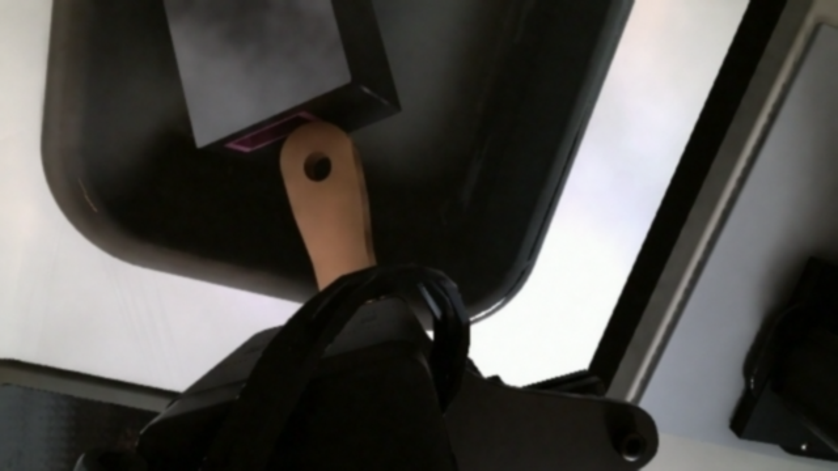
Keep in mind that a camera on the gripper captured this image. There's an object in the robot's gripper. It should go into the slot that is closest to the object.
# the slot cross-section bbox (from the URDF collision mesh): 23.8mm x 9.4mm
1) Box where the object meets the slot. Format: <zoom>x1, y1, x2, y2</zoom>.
<zoom>140, 70, 420, 350</zoom>
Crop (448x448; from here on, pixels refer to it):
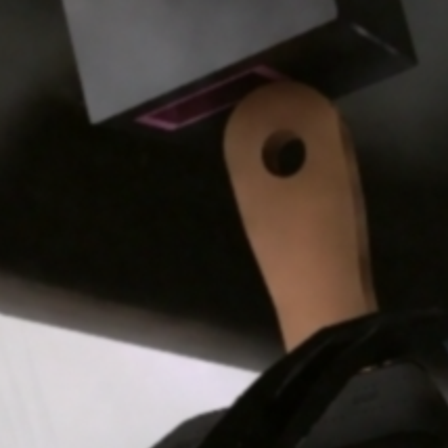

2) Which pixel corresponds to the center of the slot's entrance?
[213, 99]

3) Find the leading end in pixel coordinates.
[274, 89]

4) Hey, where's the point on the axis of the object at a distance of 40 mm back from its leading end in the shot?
[325, 296]

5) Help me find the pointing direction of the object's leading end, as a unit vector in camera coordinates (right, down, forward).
[-0.26, -0.96, 0.13]

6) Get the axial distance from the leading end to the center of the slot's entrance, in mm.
1.2 mm

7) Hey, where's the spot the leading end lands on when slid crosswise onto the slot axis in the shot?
[215, 105]

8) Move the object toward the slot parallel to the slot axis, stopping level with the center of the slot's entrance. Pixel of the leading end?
[272, 82]

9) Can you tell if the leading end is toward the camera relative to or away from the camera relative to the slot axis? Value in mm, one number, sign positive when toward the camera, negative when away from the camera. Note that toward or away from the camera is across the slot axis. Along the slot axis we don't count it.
2.3

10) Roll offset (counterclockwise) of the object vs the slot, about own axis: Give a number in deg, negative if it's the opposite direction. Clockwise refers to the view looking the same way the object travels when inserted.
-10

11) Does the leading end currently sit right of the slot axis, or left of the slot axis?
right

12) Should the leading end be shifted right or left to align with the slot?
left
